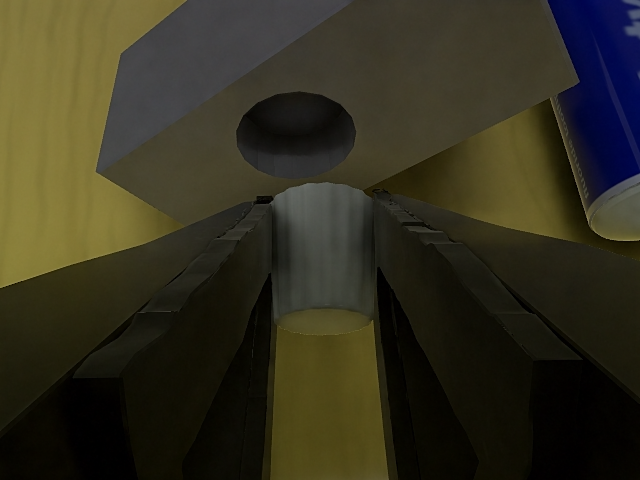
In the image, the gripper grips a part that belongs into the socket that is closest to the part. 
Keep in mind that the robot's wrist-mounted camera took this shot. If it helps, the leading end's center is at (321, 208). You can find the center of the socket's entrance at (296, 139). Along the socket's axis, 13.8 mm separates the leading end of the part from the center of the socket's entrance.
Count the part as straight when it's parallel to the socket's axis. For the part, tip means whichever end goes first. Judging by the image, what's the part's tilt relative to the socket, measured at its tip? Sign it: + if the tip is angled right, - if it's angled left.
4°

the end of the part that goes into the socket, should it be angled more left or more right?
left

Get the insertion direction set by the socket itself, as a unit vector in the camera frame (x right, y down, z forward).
[-0.07, -0.82, 0.57]

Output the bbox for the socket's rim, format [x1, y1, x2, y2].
[236, 92, 356, 178]

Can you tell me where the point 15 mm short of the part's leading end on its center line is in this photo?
(323, 295)

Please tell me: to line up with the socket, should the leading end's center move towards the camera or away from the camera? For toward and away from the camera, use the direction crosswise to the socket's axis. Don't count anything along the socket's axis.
towards

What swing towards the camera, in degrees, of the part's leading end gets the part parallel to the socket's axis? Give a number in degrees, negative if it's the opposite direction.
-10

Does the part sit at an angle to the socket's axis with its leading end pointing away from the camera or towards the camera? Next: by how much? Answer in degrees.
towards, 10°

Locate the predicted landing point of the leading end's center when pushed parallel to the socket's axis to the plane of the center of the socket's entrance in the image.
(316, 146)

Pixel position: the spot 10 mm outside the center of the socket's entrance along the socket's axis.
(299, 182)

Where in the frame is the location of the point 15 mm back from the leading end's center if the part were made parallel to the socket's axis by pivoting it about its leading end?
(329, 288)
